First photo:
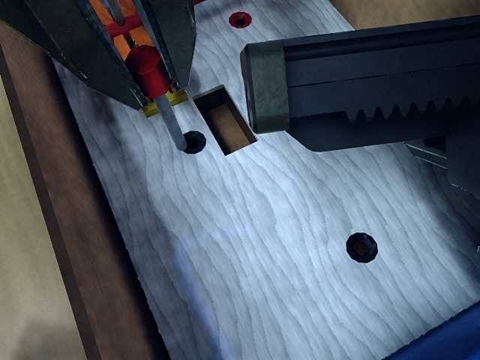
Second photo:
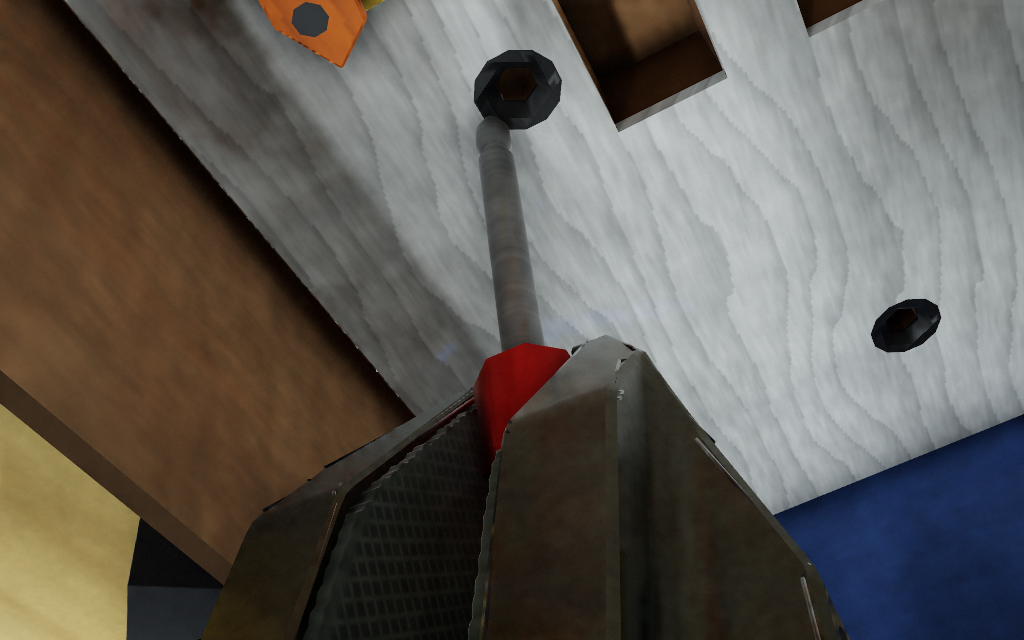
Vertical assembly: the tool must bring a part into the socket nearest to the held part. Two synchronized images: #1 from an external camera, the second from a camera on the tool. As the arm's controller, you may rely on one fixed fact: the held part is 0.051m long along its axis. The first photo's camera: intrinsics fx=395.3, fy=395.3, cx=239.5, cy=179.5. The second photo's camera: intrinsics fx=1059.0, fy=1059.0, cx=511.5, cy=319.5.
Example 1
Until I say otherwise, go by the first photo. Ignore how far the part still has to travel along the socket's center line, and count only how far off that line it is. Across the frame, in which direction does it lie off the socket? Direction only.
left

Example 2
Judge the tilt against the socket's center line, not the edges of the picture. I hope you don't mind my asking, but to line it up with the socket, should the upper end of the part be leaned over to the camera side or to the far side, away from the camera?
Far side

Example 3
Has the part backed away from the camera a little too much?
No

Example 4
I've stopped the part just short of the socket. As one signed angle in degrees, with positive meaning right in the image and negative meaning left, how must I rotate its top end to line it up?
3°

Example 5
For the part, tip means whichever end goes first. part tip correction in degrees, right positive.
-3

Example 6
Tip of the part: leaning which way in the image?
Right
